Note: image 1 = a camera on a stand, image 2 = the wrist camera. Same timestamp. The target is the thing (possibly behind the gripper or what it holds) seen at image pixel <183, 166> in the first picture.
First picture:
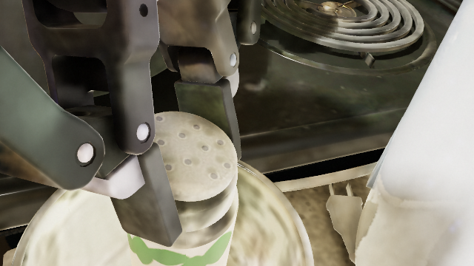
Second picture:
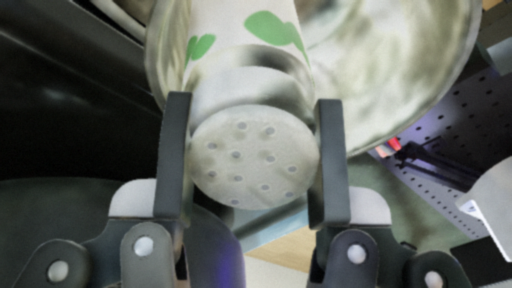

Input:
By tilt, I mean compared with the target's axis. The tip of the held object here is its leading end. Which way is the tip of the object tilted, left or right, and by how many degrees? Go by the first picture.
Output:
Left, 12 degrees
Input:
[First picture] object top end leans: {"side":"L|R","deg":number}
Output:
{"side":"R","deg":12}
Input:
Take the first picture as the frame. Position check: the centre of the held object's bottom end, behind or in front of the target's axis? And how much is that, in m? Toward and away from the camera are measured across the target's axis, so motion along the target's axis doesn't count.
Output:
behind, 0.0003 m
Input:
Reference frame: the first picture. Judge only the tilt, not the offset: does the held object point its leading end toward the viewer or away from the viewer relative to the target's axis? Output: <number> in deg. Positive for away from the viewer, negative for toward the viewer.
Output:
1
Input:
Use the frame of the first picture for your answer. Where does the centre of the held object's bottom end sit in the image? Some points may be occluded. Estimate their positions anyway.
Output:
(182, 157)
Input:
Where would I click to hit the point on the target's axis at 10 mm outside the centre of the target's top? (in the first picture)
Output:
(183, 148)
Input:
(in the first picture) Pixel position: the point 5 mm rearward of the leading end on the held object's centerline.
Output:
(185, 148)
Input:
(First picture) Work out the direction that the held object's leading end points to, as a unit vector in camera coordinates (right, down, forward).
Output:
[-0.32, 0.68, 0.66]
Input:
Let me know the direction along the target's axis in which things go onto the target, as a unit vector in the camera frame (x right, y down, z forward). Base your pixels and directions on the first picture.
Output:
[-0.11, 0.72, 0.68]
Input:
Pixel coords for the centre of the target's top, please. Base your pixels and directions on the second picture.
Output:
(252, 143)
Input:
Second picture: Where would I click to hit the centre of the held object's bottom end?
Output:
(253, 157)
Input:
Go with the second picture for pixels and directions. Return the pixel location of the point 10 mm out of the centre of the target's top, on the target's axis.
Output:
(255, 170)
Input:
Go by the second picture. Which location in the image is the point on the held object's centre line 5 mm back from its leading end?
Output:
(253, 168)
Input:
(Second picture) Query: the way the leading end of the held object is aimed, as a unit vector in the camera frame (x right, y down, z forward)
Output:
[0.01, -0.64, 0.77]
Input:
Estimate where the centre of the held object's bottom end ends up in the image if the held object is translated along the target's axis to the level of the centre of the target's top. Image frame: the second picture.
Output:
(252, 144)
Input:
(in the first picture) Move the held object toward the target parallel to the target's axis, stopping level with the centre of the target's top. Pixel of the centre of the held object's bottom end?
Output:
(182, 166)
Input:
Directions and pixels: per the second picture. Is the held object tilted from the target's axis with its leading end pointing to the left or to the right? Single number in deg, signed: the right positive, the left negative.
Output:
4
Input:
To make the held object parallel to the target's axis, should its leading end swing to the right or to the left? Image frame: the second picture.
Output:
left
